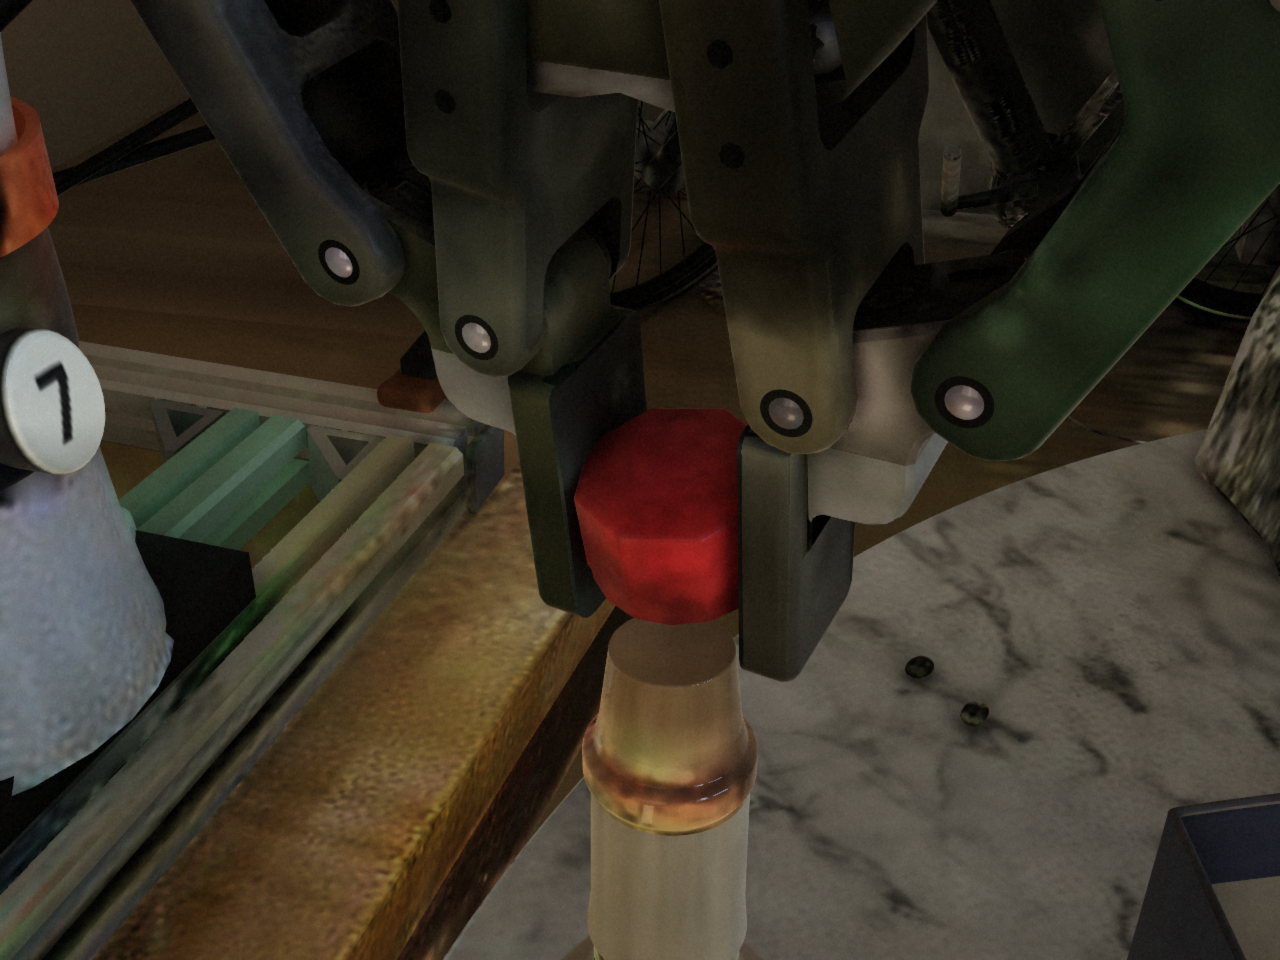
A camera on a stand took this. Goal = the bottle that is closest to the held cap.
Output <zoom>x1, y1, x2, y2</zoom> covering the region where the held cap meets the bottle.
<zoom>420, 280, 990, 850</zoom>
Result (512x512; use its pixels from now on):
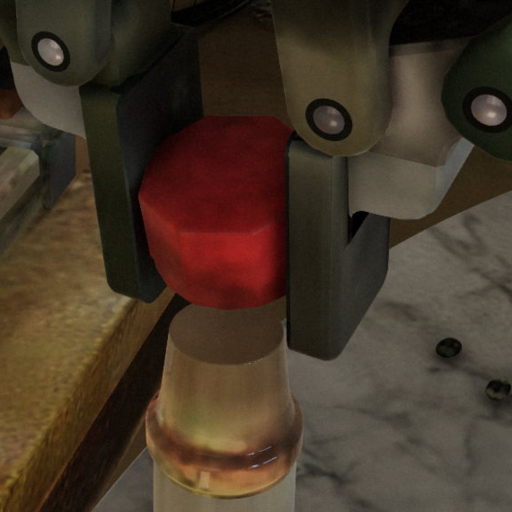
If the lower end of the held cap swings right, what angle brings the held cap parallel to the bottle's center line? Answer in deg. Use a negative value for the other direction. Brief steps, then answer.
Lower end at [238, 244]
10 mm back along its center line: [232, 194]
If it were straight, that would be at [240, 184]
The difference has a component of 7.9 px left
At about 7.24 px/mm, that's 7.9 / 7.24 = 1.1 mm
Its tail end leans asin(1.1 / 10) = 6° that way, so its lower end points right
So: -6
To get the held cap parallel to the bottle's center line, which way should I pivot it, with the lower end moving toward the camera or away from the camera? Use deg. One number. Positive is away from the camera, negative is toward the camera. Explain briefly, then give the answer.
If it were straight, the held cap would be seen about 57° from end-on
It's seen about 44° from end-on
Its tail end leans 57 - 44 = 13° toward the camera, so its lower end points away from the camera
So: -13
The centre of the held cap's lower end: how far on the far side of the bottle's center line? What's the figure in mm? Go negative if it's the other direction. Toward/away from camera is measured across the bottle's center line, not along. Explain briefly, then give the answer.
Lower end at [238, 244], bottle at [226, 329]
Gap along the axis ≈ 21.9 mm
Pushed straight on, it lands at [236, 365]
Its miss has a component of 36.3 px toward the camera
Scale that way ≈ 3.97 px/mm
Offset = 36.3 / 3.97 = 9.1 mm
So: -9.1
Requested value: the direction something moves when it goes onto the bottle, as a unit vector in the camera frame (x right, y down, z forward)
[0.00, 0.87, 0.50]
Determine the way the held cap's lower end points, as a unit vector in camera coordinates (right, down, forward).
[0.12, 0.72, 0.68]
